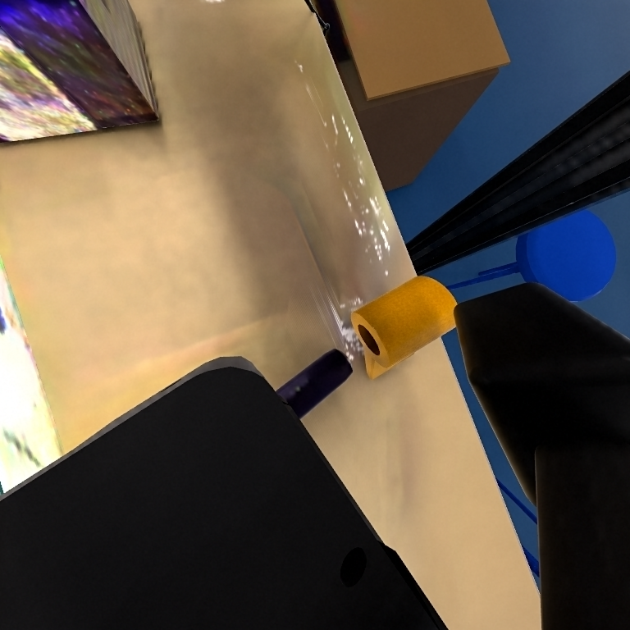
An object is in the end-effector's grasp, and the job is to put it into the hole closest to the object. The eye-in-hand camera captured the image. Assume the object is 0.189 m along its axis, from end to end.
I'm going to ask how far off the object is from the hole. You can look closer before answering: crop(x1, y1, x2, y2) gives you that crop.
crop(260, 290, 410, 440)
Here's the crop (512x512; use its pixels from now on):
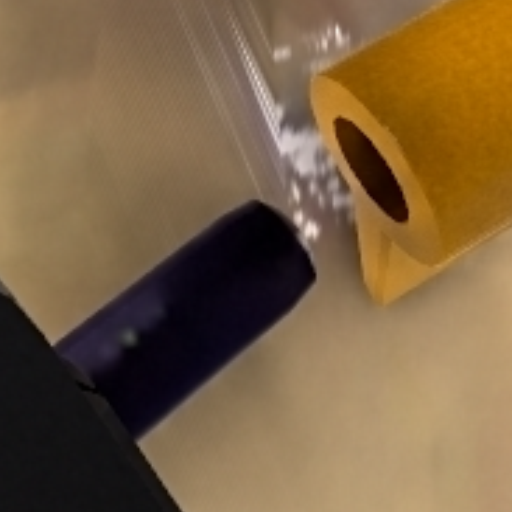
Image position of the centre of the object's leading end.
(291, 233)
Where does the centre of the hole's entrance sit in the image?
(369, 169)
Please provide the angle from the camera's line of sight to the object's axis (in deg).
75°
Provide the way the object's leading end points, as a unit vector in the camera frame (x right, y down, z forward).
[0.81, -0.53, 0.27]
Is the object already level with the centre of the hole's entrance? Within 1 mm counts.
no
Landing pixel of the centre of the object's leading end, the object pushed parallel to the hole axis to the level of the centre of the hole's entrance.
(376, 183)
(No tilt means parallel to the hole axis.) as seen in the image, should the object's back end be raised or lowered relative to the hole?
it should be raised.
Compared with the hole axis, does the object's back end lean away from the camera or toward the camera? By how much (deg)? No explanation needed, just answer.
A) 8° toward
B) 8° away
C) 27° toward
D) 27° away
A
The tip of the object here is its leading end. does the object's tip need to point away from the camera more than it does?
no
